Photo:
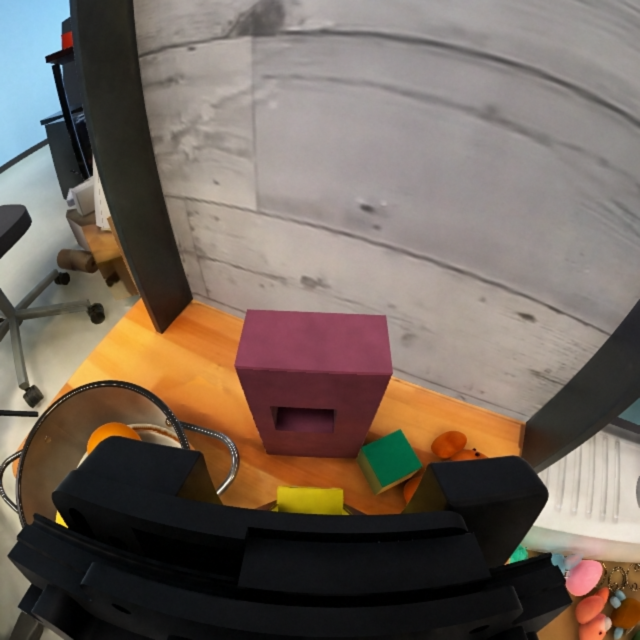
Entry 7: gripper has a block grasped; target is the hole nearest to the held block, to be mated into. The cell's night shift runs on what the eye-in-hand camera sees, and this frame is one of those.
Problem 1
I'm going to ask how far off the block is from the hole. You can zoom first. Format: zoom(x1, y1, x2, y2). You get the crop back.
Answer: zoom(230, 390, 400, 560)
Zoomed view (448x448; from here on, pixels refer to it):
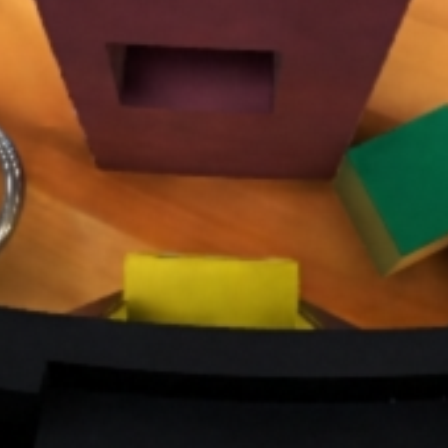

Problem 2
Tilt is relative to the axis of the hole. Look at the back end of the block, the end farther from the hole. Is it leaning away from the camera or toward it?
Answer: Away

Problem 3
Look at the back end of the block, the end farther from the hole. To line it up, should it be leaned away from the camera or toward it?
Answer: Toward it

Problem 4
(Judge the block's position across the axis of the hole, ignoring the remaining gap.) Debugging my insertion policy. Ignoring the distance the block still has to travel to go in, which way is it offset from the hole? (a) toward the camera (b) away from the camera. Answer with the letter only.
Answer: b

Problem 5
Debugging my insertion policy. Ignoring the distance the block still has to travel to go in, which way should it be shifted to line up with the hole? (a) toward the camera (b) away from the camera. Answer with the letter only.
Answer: a

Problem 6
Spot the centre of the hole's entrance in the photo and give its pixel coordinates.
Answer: [195, 81]

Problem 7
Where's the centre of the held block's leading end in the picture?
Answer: [215, 256]

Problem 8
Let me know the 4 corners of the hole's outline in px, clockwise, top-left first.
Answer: [104, 42], [283, 51], [272, 113], [120, 106]

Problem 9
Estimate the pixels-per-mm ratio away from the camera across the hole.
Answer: 1.9

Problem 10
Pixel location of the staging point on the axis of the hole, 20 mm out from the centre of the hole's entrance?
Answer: [189, 177]

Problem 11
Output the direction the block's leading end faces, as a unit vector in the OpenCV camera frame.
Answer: [0.04, -0.88, 0.46]

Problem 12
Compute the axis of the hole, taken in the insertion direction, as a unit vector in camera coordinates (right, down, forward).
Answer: [0.03, -0.76, 0.65]

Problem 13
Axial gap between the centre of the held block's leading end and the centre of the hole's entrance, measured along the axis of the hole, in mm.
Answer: 35 mm

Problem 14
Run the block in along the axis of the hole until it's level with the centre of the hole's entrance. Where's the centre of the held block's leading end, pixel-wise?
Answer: [222, 87]

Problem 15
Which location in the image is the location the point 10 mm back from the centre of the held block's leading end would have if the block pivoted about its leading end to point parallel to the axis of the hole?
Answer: [212, 308]
